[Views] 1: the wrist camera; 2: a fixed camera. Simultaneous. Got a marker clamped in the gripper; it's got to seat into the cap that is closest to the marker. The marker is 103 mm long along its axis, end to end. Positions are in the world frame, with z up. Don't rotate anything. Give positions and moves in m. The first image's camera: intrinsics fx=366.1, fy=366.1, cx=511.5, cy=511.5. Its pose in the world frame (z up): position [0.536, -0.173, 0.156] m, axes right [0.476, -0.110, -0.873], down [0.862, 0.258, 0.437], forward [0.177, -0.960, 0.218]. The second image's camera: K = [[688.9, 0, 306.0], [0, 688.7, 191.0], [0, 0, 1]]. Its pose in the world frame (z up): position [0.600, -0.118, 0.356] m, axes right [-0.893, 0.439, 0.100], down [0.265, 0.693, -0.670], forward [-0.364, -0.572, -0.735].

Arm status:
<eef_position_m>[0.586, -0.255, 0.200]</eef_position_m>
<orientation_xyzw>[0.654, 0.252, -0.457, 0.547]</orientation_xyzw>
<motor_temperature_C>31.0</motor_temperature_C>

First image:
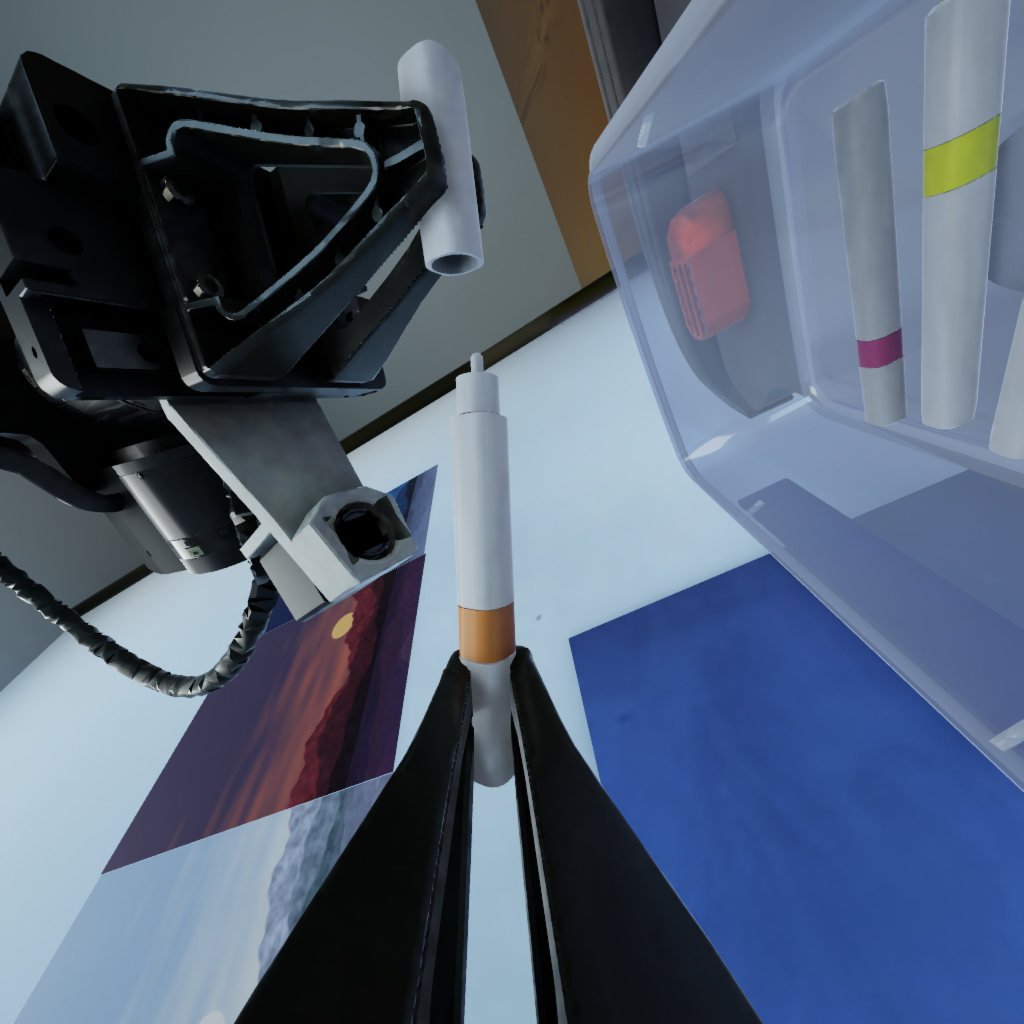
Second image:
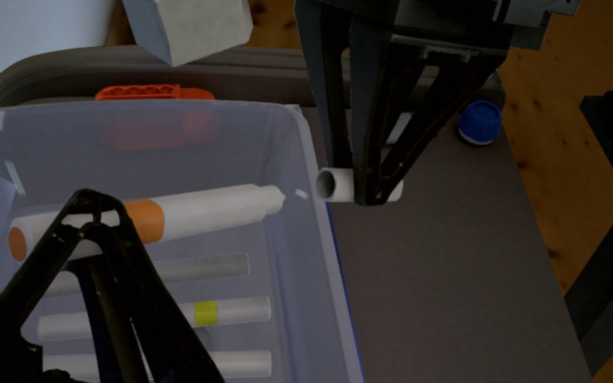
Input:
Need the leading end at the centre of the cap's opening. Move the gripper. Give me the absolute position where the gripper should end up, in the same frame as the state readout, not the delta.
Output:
[0.566, -0.259, 0.195]
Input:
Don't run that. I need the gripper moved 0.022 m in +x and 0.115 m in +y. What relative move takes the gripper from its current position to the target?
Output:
[0.022, 0.115, 0.000]
